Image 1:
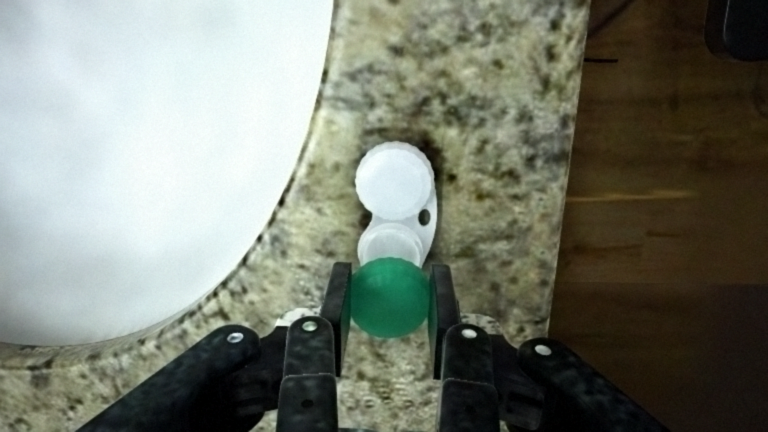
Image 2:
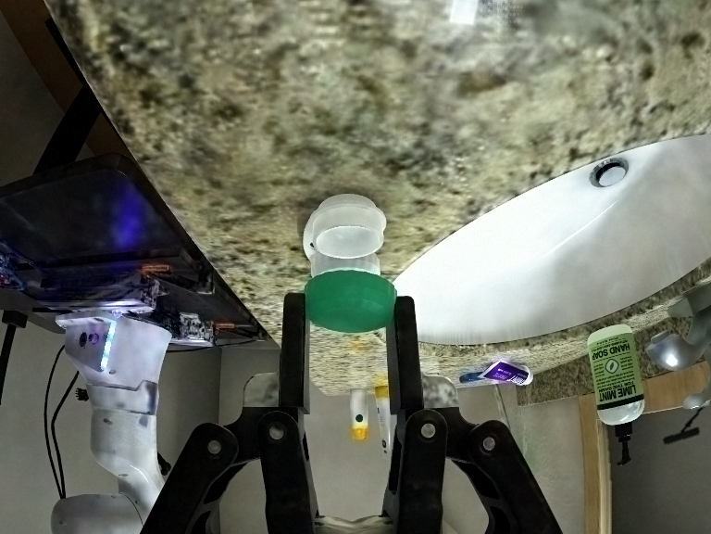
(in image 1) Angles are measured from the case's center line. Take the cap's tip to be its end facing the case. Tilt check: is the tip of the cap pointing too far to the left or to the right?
left
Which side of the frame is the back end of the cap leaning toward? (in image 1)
Right
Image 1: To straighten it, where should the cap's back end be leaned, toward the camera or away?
It should be leaned toward the camera.
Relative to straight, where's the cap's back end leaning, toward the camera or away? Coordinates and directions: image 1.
It's leaning away from the camera.
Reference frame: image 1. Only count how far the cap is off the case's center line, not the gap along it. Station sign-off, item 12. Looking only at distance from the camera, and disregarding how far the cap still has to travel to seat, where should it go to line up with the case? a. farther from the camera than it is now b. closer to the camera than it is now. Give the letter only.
b
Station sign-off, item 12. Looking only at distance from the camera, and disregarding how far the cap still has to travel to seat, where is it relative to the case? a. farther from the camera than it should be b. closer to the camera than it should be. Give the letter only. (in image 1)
a
